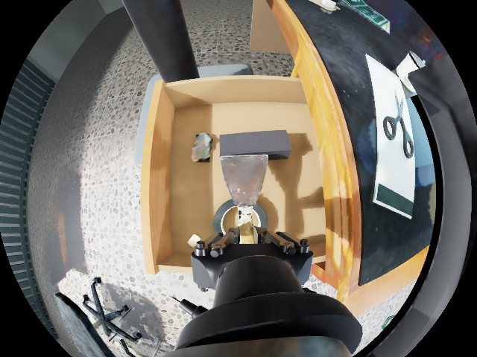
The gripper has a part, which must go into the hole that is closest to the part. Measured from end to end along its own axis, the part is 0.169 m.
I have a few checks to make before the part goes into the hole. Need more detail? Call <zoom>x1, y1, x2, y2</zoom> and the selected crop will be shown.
<zoom>150, 100, 330, 280</zoom>
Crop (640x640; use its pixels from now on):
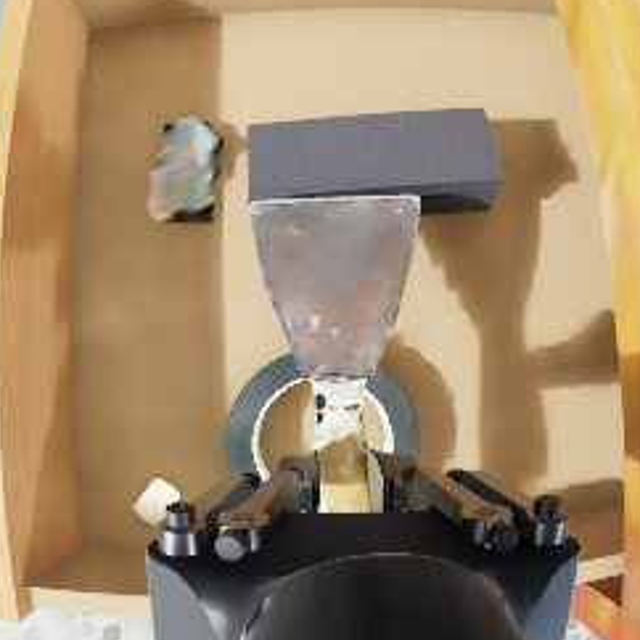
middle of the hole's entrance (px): (370, 200)
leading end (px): (333, 196)
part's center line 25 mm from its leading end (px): (336, 252)
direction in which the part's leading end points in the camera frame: [-0.03, -0.96, 0.26]
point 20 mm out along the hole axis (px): (375, 238)
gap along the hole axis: 10.9 mm
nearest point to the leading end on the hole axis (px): (373, 220)
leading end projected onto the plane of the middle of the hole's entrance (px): (331, 175)
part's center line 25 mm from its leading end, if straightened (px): (339, 249)
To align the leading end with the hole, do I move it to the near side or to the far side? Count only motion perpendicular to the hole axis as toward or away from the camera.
far side
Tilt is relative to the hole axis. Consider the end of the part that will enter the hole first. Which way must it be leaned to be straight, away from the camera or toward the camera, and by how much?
Away from the camera, 8°
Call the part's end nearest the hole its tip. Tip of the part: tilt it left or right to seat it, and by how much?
Left by 3°
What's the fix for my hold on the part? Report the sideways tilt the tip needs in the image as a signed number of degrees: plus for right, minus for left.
-3°
